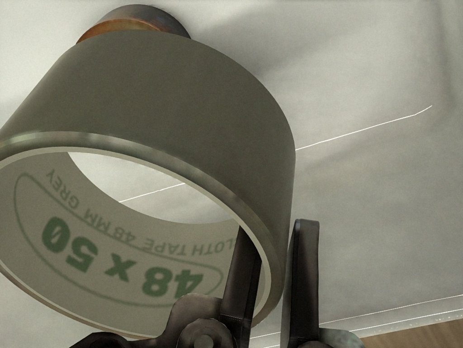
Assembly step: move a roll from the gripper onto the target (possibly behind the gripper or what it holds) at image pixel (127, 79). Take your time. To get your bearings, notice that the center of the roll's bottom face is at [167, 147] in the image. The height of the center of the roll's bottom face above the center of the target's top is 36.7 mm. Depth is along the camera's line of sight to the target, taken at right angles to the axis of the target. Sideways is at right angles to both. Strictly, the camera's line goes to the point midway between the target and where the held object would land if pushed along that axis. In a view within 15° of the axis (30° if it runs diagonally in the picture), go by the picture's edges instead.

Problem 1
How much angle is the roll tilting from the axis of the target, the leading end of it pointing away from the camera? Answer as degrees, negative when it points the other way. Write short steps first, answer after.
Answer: Leading end at [167, 147]
30 mm back along its center line: [142, 212]
If it were straight, that would be at [147, 199]
The difference has a component of 15.9 px away from the camera
At about 2.72 px/mm, that's 15.9 / 2.72 = 5.8 mm
Its back end leans asin(5.8 / 30) = 11° that way, so its leading end points toward the camera
So: -11
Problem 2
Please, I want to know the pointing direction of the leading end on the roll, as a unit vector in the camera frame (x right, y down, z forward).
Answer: [0.16, -0.68, 0.72]
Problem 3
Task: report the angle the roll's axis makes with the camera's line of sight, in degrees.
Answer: 43 deg
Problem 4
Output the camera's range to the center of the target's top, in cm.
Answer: 19.9 cm
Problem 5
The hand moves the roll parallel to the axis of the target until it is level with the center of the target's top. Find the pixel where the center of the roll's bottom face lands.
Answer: [185, 102]
